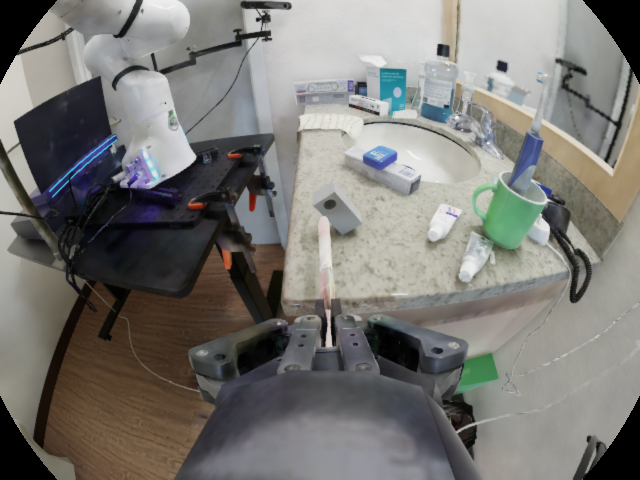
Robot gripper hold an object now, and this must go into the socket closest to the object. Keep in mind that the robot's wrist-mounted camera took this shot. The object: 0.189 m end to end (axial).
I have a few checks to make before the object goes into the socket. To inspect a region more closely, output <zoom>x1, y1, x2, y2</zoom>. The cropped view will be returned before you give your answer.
<zoom>260, 170, 360, 270</zoom>
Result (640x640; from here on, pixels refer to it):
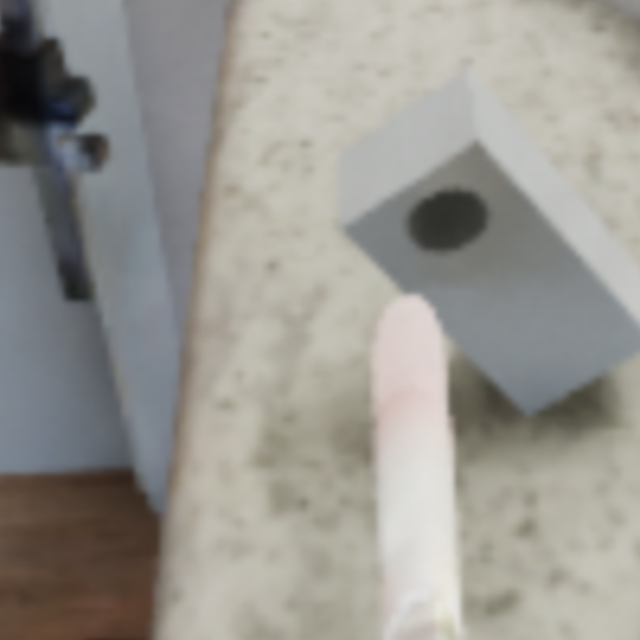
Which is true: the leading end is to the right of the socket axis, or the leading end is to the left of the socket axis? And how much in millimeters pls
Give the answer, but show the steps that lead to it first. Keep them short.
Leading end at [406, 308], socket at [447, 221]
Gap along the axis ≈ 18.2 mm
Pushed straight in, it lands at [402, 244]
Its miss has a component of 47.4 px to the left
Scale that way ≈ 5.62 px/mm
Offset = 47.4 / 5.62 = 8.4 mm
Answer: 8.4 mm left
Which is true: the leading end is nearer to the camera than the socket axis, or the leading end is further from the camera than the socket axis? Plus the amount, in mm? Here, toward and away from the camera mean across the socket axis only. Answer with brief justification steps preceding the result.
Leading end at [406, 308], socket at [447, 221]
Gap along the axis ≈ 18.2 mm
Pushed straight in, it lands at [402, 244]
Its miss has a component of 19.2 px further from the camera
Scale that way ≈ 4.51 px/mm
Offset = 19.2 / 4.51 = 4.3 mm
Answer: 4.3 mm further
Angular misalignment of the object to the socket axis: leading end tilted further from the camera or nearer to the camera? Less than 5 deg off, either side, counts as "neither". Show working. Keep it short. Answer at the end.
If it were straight, the object would be seen about 39° from end-on
It's seen about 37° from end-on
Its tail end leans 39 - 37 = 2° nearer to the camera, so its leading end points further from the camera
Answer: neither
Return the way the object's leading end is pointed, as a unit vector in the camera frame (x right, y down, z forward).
[-0.02, -0.67, 0.75]
